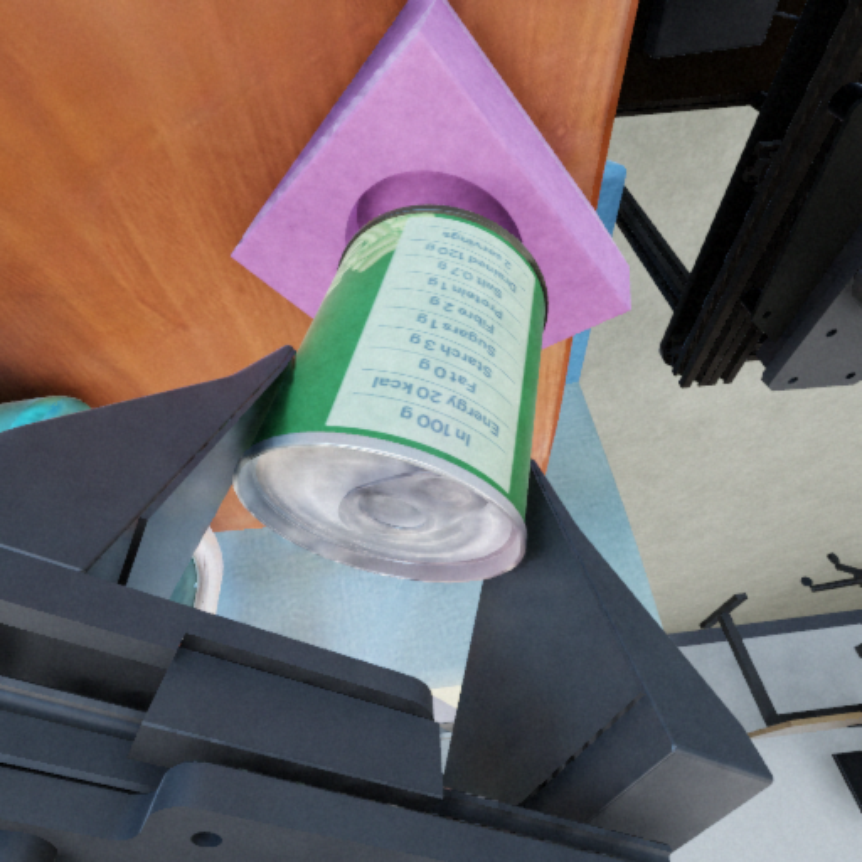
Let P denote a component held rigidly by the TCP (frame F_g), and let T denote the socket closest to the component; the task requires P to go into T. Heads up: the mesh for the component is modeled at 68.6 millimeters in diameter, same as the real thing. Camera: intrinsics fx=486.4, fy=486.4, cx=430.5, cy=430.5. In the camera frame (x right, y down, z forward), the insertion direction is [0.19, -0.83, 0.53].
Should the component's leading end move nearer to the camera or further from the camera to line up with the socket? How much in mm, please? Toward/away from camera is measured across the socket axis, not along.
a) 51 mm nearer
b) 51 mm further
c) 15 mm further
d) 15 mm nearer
c
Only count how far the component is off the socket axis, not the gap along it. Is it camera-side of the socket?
Yes.
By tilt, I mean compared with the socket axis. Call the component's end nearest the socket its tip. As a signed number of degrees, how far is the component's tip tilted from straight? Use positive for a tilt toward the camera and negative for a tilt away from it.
-2.3°
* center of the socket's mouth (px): (433, 260)
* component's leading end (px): (440, 304)
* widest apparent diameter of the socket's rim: 184 px
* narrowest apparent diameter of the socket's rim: 150 px
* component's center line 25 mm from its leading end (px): (424, 360)
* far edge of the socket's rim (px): (417, 322)
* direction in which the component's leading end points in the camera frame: [0.20, -0.80, 0.56]
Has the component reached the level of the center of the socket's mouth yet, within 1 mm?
no
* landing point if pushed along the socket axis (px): (459, 233)
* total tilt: 2.4°
